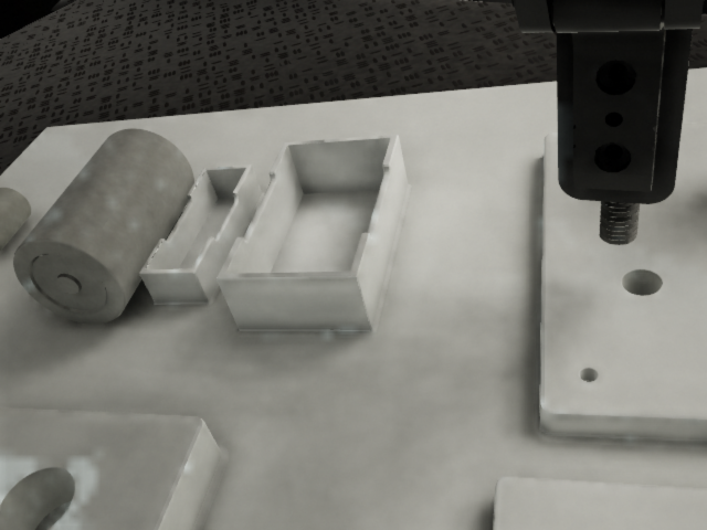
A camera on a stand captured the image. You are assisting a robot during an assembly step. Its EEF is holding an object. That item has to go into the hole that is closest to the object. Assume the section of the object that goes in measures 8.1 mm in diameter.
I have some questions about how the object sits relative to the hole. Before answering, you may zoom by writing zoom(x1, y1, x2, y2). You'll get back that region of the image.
zoom(537, 190, 707, 360)
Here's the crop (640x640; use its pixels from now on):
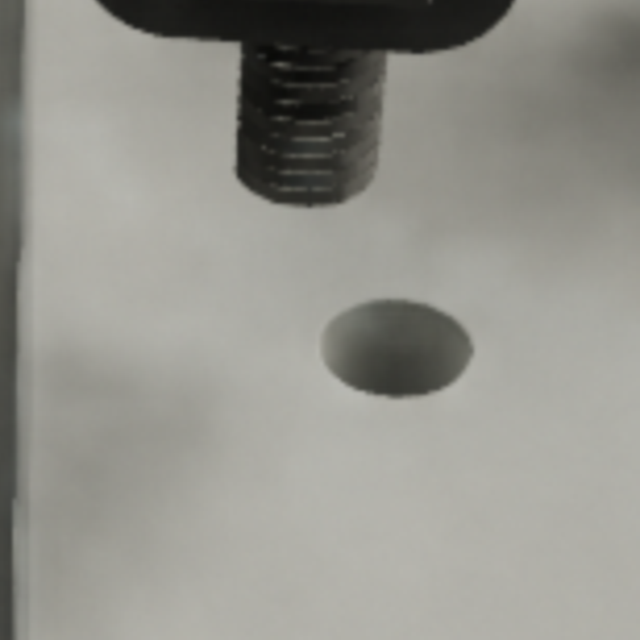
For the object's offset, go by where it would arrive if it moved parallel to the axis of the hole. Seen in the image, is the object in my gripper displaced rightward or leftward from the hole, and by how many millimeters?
Leftward, 5.7 mm
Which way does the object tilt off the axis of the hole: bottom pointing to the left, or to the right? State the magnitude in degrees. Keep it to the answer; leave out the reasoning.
1 deg left
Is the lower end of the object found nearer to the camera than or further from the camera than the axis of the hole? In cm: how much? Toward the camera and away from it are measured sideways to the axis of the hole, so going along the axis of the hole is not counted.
0.00 cm
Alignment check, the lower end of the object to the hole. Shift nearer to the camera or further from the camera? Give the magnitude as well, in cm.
0.00 cm
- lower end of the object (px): [305, 171]
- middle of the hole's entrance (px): [394, 346]
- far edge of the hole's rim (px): [396, 299]
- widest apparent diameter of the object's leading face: 142 px
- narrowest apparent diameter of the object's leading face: 83 px
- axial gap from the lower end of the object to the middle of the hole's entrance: 1.42 cm
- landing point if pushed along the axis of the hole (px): [299, 341]
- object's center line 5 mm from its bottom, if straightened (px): [308, 107]
